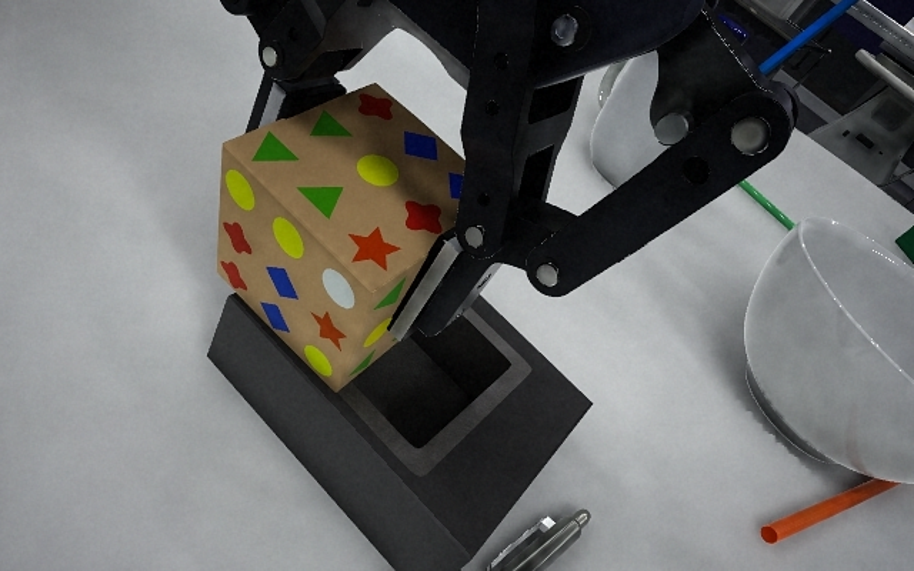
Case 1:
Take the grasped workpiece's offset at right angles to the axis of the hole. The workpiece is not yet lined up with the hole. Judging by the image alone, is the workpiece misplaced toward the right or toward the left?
Toward the left

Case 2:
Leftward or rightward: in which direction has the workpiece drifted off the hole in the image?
Leftward

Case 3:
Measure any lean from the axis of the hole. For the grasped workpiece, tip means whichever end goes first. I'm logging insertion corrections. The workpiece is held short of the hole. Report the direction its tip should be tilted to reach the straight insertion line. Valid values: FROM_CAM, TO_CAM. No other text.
TO_CAM

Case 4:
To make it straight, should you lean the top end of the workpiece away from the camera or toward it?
away

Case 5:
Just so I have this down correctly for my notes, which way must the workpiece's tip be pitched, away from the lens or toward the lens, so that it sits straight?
Toward

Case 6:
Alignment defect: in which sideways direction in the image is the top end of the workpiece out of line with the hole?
Left

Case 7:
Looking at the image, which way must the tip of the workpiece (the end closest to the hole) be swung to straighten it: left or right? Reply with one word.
left

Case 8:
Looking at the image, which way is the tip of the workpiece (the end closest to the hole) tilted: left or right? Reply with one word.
right

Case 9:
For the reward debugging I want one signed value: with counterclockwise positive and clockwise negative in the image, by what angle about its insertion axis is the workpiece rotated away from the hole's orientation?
2°

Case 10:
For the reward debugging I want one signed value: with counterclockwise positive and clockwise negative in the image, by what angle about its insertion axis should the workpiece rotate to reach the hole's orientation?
-2°

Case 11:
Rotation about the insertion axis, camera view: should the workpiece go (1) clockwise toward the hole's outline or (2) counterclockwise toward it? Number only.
1
